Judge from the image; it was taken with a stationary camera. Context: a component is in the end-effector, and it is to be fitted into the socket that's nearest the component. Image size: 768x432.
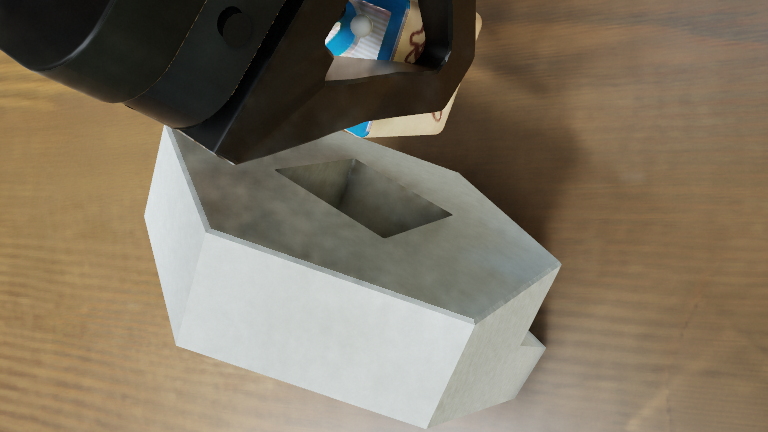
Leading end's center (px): (357, 113)
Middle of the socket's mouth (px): (367, 193)
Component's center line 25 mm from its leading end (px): (390, 7)
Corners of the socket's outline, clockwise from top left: (273, 169), (354, 158), (453, 215), (384, 238)
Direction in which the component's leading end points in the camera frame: [-0.31, 0.87, 0.37]
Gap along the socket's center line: 14 mm
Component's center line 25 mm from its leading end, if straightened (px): (392, 8)
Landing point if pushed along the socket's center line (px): (338, 168)
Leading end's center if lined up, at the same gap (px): (388, 135)
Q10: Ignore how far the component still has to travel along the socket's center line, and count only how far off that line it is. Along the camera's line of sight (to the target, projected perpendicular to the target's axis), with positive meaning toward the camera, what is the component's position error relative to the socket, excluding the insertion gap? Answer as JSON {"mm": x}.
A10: {"mm": -9}
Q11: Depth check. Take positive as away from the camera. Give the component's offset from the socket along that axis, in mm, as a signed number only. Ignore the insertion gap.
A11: +9
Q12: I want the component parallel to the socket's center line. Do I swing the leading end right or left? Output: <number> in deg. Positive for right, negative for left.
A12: -1
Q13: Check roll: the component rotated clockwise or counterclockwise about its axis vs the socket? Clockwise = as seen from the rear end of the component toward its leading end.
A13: Clockwise
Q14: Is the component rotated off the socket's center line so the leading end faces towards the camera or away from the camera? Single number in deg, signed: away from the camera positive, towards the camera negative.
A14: 0
